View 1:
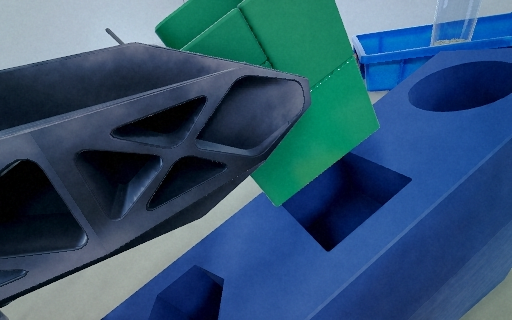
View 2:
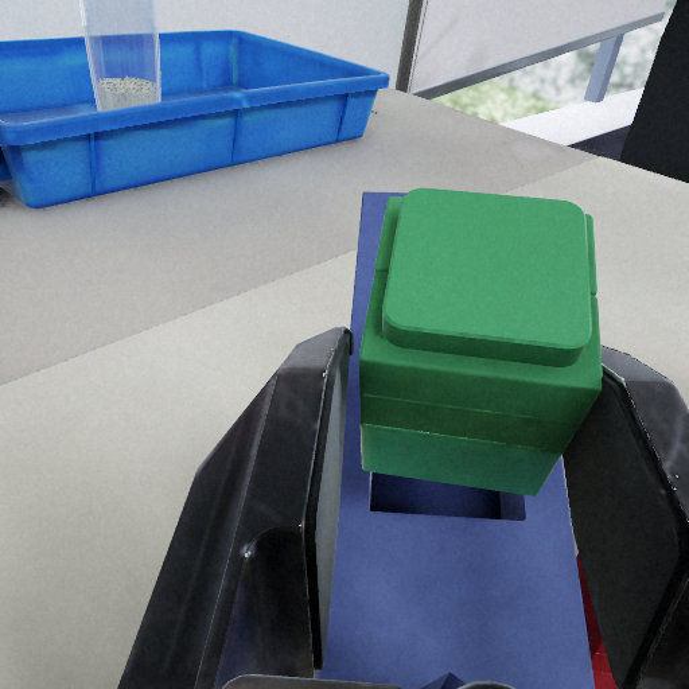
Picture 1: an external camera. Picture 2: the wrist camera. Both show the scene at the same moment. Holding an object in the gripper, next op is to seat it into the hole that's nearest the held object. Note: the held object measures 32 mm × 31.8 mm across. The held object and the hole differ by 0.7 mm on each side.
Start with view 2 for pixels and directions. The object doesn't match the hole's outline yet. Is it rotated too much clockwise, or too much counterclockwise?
It's rotated too much clockwise.

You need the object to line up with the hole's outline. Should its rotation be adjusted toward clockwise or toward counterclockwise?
It should be adjusted toward counterclockwise.

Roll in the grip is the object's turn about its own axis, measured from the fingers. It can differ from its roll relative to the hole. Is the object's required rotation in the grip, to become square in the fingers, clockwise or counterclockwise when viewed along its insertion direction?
Counterclockwise

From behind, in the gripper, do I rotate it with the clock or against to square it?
against

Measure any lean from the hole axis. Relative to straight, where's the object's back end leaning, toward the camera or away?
It's leaning toward the camera.

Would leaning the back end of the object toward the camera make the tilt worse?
Yes

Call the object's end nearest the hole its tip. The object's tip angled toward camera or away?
away

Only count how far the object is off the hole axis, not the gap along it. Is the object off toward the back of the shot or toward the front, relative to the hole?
Toward the front

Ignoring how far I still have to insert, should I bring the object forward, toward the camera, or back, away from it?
I should bring it back.

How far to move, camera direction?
4 mm away from the camera.
